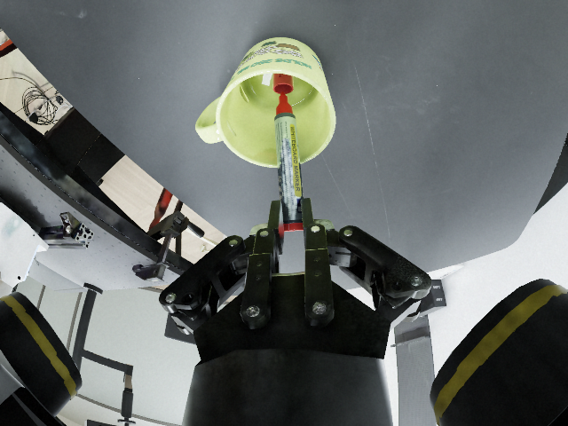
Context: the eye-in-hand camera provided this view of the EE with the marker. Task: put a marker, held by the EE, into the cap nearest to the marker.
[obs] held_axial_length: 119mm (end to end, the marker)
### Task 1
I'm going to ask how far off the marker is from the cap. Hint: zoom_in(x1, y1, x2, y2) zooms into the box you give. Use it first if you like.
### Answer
zoom_in(230, 50, 330, 150)
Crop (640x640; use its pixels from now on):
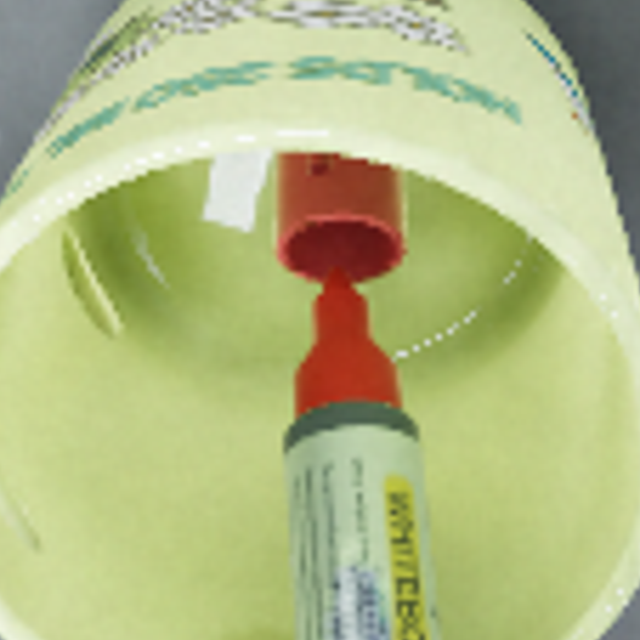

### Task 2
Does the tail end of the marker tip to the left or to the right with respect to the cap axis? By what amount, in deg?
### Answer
3° right

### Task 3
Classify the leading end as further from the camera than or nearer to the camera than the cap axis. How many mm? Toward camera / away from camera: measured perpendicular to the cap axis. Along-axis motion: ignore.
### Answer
2 mm further
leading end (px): (336, 266)
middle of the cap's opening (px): (340, 251)
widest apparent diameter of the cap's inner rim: 112 px
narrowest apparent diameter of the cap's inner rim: 60 px
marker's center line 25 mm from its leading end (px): (350, 421)
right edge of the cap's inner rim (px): (397, 250)
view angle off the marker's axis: 56°
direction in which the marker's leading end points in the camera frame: [-0.07, -0.99, 0.10]
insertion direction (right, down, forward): [-0.02, -1.00, 0.09]
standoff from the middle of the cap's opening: 2 mm
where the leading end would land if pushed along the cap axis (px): (336, 257)
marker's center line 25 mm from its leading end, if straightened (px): (339, 423)
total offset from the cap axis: 2 mm
